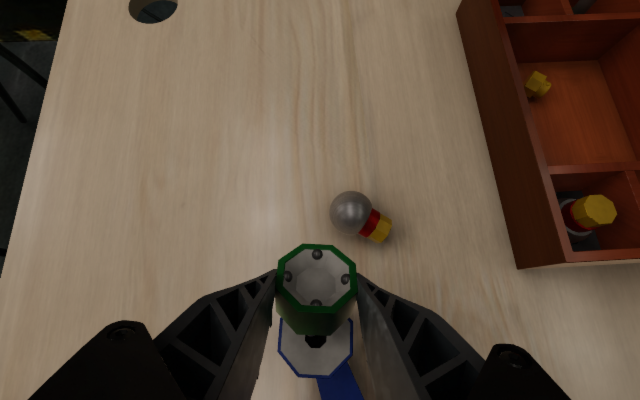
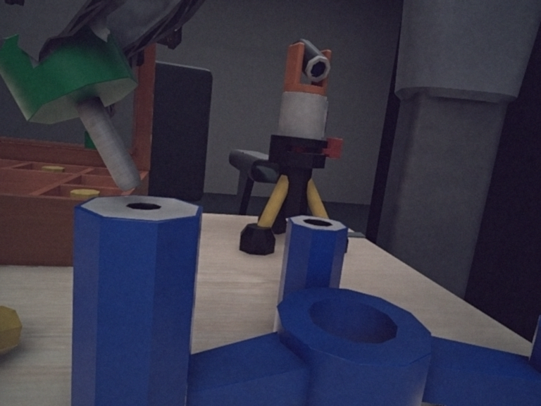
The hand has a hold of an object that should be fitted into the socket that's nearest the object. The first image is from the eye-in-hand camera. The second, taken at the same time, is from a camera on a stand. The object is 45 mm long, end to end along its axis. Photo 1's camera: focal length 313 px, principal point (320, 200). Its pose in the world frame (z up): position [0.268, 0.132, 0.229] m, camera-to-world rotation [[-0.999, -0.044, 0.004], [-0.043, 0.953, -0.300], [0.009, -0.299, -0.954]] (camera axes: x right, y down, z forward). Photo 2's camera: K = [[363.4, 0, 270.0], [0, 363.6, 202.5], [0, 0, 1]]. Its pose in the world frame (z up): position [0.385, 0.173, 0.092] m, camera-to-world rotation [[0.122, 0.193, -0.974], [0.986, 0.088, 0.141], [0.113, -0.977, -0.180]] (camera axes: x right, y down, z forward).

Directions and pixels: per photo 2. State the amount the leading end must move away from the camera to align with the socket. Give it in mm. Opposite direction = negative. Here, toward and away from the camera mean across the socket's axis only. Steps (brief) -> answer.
Leading end at (133, 188), socket at (144, 206)
Gap along the axis ≈ 5.8 mm
Pushed straight in, it lands at (132, 206)
Its miss has a component of 1.2 px nearer to the camera
Scale that way ≈ 0.69 px/mm
Offset = 1.2 / 0.69 = 1.7 mm
Final answer: 1.7
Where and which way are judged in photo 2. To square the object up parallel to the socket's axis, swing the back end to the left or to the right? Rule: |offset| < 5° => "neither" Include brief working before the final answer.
Leading end at (133, 188)
30 mm back along its center line: (83, 95)
If it were straight, that would be at (137, 87)
The difference has a component of 55.3 px to the left
At about 3.78 px/mm, that's 55.3 / 3.78 = 14.6 mm
Its back end leans asin(14.6 / 30) = 29° that way, so its leading end points to the right
Final answer: Right
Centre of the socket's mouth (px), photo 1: (315, 336)
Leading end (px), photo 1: (311, 330)
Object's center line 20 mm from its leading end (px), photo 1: (313, 309)
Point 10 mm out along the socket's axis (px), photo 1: (315, 339)
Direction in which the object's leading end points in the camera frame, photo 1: [-0.07, 0.74, 0.67]
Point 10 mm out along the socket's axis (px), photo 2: (145, 174)
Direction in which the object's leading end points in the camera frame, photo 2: [0.41, 0.89, 0.19]
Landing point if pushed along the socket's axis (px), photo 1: (311, 329)
